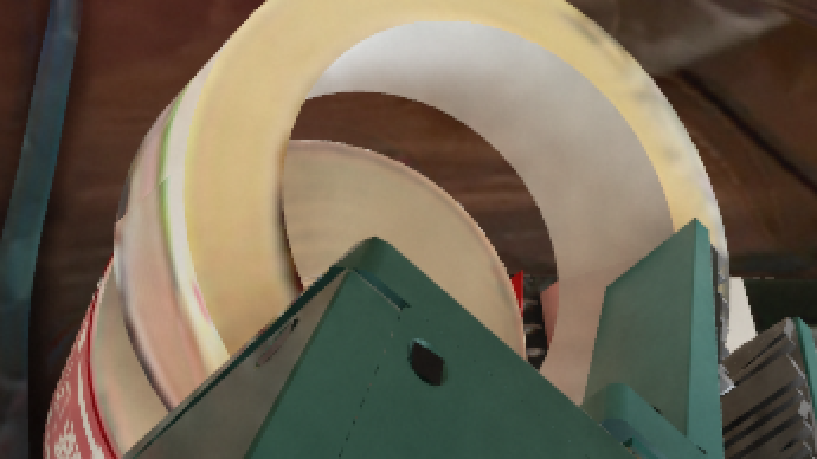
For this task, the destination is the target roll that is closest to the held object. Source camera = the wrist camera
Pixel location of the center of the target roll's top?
(333, 334)

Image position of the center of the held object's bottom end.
(400, 261)

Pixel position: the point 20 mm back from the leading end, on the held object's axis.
(449, 236)

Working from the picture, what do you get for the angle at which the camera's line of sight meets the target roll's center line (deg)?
22

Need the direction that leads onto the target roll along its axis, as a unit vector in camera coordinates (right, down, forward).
[-0.49, 0.43, 0.76]

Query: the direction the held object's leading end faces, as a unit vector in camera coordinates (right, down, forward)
[-0.61, 0.35, 0.71]

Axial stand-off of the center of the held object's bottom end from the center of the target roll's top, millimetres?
16.3 mm

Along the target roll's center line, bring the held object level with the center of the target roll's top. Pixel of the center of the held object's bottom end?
(374, 284)

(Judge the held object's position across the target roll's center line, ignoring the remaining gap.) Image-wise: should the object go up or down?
Down

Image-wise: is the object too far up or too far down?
Too far up

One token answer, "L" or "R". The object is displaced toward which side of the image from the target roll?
R

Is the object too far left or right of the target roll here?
right

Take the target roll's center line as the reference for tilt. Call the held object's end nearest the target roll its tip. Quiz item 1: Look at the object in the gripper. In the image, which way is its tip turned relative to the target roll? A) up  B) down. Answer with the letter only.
A

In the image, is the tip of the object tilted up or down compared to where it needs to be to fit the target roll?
up

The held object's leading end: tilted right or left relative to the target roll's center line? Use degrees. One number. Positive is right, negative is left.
-9

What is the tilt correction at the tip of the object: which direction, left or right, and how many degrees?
Right, 9°
